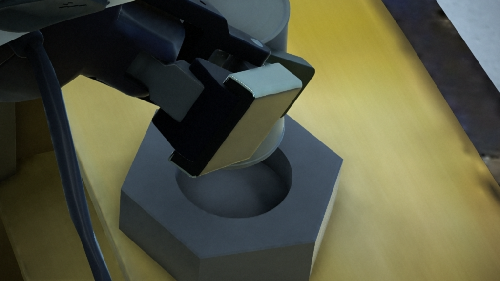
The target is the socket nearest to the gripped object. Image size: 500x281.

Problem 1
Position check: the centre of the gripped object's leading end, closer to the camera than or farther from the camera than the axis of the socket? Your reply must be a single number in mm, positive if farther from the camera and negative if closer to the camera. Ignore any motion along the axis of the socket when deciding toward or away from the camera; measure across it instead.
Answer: -1

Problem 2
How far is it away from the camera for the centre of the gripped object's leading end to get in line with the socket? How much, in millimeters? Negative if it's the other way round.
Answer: 1

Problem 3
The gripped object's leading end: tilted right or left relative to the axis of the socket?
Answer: right

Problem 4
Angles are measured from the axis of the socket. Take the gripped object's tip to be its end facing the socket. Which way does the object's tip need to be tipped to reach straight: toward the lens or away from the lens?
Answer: Toward the lens, by 2°.
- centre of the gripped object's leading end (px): (226, 125)
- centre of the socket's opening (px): (233, 172)
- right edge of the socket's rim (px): (292, 179)
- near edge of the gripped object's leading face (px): (221, 169)
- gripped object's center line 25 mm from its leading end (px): (227, 79)
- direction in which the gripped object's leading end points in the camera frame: [-0.02, 0.66, 0.75]
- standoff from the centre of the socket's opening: 26 mm
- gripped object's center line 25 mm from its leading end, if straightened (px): (231, 78)
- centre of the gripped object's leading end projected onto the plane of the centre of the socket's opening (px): (221, 172)
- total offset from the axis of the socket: 5 mm
